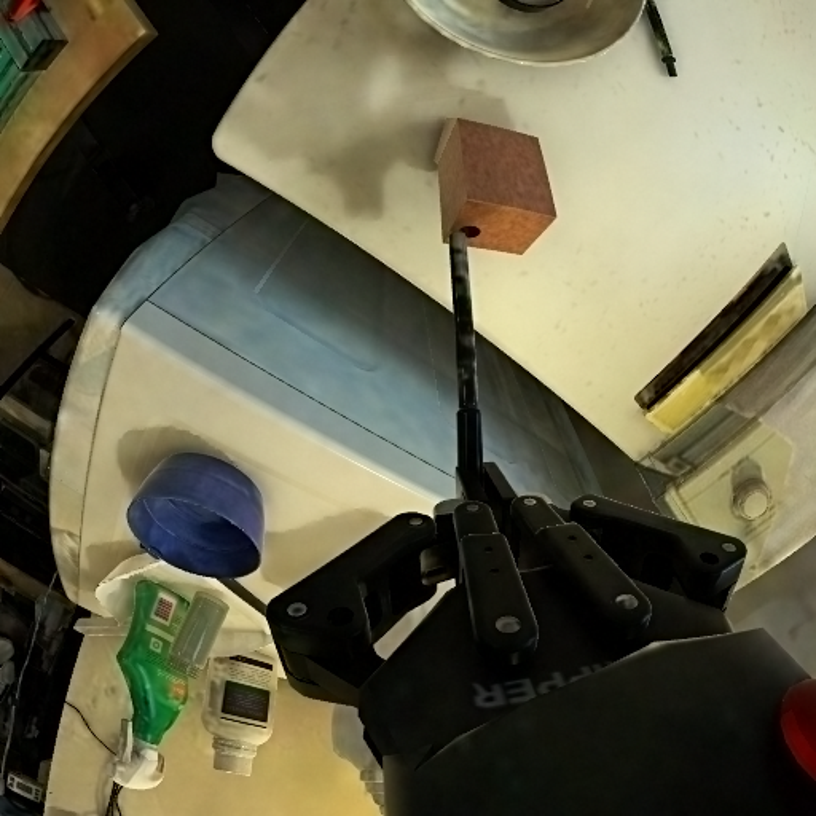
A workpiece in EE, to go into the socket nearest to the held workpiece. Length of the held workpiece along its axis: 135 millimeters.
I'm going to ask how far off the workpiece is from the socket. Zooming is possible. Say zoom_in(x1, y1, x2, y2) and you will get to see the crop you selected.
zoom_in(370, 170, 530, 330)
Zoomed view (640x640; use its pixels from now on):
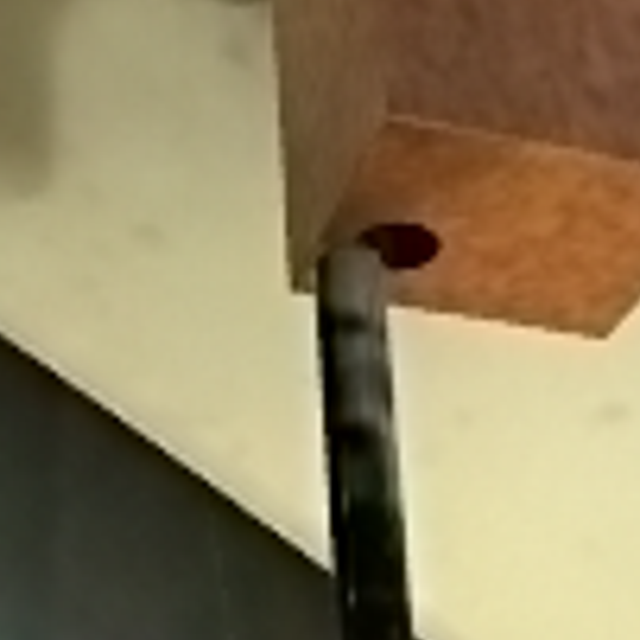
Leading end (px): (347, 257)
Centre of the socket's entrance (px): (396, 247)
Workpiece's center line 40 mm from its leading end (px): (371, 563)
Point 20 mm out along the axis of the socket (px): (408, 388)
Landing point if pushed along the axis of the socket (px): (345, 231)
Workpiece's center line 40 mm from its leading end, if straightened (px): (367, 563)

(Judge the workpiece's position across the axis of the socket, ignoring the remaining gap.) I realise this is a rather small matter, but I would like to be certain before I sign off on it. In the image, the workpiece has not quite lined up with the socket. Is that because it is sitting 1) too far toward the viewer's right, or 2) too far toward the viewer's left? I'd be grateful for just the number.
2

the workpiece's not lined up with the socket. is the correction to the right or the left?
to the right
